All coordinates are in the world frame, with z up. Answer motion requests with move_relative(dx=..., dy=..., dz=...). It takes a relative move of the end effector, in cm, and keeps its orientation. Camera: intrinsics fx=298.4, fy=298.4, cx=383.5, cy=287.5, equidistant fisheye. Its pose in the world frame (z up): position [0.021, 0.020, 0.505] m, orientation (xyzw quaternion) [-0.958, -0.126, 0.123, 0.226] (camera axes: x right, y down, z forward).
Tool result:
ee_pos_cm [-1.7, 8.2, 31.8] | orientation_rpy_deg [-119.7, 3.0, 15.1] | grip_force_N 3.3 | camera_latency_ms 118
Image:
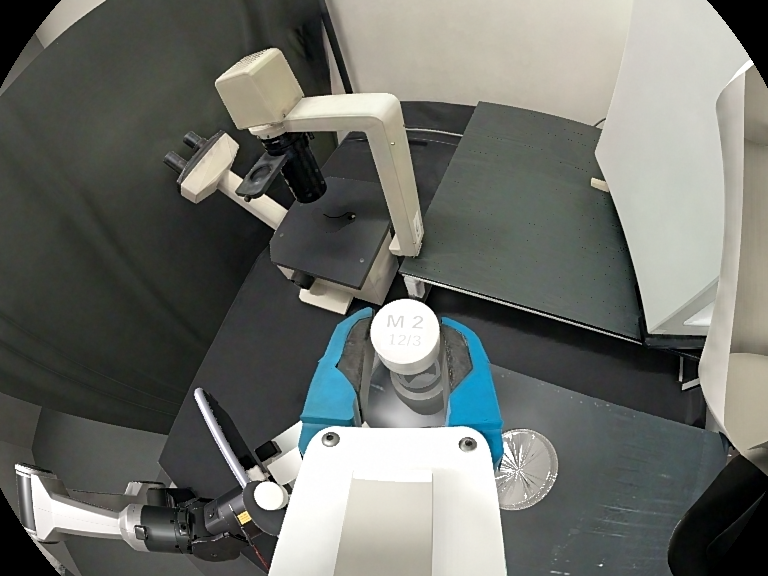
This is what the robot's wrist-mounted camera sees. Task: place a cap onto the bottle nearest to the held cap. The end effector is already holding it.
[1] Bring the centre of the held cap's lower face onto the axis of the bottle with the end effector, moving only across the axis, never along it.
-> move_relative(dx=0.7, dy=-0.9, dz=0.0)

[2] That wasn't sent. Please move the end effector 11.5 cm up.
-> move_relative(dx=0.0, dy=0.0, dz=11.5)
